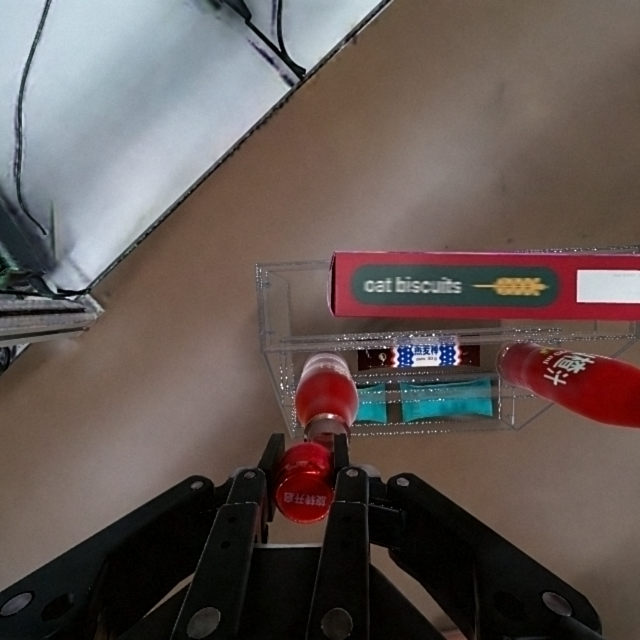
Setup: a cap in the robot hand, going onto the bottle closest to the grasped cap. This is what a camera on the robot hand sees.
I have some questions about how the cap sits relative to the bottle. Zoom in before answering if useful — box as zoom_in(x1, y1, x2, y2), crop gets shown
zoom_in(240, 410, 360, 530)
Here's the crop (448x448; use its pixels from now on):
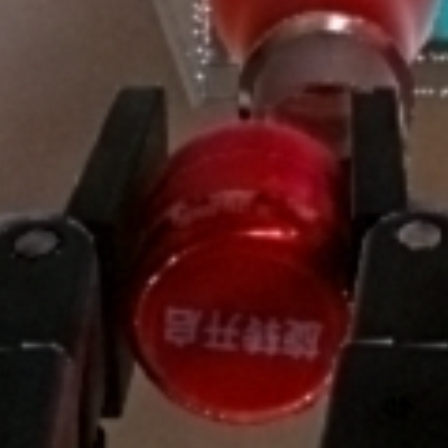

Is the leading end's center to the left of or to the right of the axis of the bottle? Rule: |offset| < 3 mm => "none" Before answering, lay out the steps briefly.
Leading end at x=252, y=216, bottle at x=327, y=158
Gap along the axis ≈ 14.6 mm
Pushed straight on, it lands at x=258, y=156
Its miss has a component of 68.7 px to the left
Scale that way ≈ 6.89 px/mm
Offset = 68.7 / 6.89 = 10.0 mm
So: Left

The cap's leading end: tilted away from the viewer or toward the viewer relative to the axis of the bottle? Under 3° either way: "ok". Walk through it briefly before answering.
Leading end at x=252, y=216
10 mm back along its center line: x=248, y=272
If it were straight, that would be at x=247, y=265
The difference has a component of 7.7 px away from the viewer
At about 7.85 px/mm, that's 7.7 / 7.85 = 1.0 mm
Its back end leans asin(1.0 / 10) = 6° that way, so its leading end points toward the viewer
So: Toward
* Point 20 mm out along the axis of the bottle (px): x=328, y=244
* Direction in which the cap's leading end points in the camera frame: [0.01, -0.17, 0.99]
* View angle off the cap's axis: 38°
